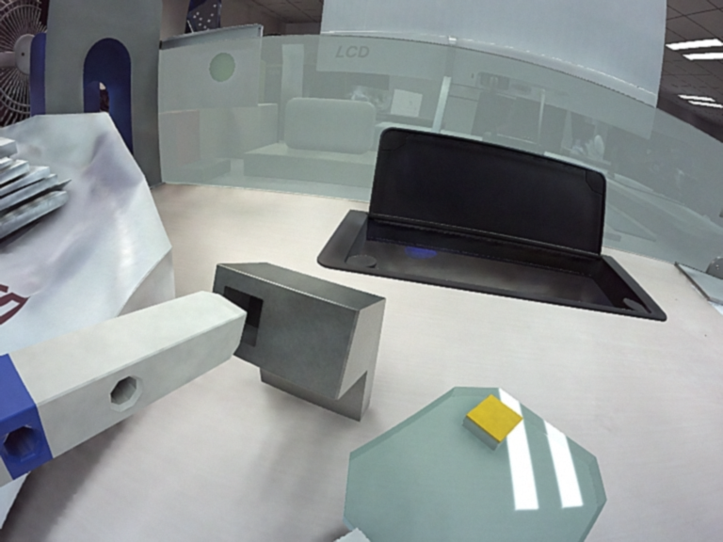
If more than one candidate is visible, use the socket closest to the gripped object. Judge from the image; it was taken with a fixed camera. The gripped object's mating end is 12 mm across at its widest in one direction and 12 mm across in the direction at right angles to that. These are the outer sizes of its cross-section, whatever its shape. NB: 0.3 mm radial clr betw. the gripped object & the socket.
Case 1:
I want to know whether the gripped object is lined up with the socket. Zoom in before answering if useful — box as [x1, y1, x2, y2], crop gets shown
[70, 200, 310, 440]
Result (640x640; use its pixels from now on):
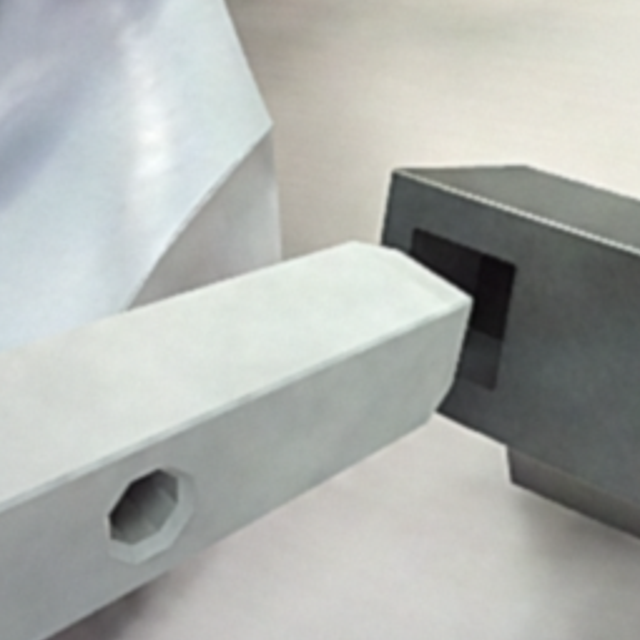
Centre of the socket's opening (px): [452, 308]
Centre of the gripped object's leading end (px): [424, 317]
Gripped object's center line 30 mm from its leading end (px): [146, 438]
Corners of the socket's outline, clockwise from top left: [413, 226], [516, 264], [494, 392], [395, 347]
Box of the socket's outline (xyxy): [395, 226, 516, 392]
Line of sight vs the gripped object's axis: 45.3°
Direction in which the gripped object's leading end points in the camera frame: [0.34, -0.16, 0.93]

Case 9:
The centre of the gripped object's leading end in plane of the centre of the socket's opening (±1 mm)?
No
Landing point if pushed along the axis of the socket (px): [468, 306]

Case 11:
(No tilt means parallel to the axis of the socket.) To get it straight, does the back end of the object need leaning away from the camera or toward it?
Toward the camera

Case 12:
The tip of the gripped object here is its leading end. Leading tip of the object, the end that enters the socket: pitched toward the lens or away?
Toward the lens

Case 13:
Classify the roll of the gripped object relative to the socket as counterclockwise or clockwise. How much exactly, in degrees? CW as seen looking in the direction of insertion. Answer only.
Clockwise, 10.5°

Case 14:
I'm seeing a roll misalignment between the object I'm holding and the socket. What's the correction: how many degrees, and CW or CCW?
10.5° CCW

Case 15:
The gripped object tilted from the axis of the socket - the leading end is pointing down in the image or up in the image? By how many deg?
Up, 6.8°

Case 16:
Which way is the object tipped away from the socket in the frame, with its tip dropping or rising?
rising

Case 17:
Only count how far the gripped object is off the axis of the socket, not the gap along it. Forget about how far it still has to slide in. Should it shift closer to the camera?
No
